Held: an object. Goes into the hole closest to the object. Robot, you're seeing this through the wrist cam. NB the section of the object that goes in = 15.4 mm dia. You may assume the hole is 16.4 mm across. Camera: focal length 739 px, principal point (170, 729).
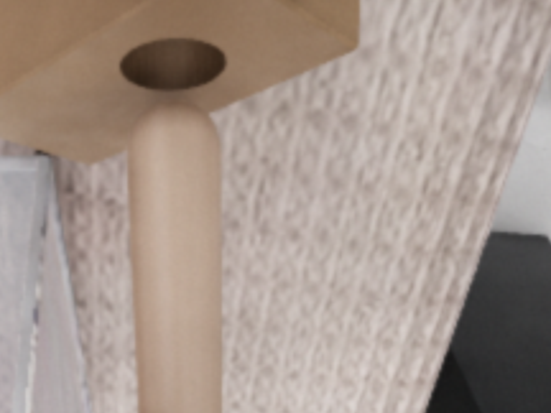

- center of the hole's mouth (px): (173, 66)
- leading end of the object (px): (172, 110)
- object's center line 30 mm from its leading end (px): (178, 321)
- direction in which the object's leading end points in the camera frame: [-0.03, -0.94, -0.33]
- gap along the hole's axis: 4.8 mm
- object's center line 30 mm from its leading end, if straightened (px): (178, 322)
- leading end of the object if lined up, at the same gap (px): (174, 104)
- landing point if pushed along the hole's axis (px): (171, 72)

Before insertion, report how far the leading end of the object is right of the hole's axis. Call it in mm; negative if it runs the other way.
-0.3

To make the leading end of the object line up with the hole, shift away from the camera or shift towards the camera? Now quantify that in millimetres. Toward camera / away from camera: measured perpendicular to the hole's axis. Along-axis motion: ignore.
towards, 2.1 mm
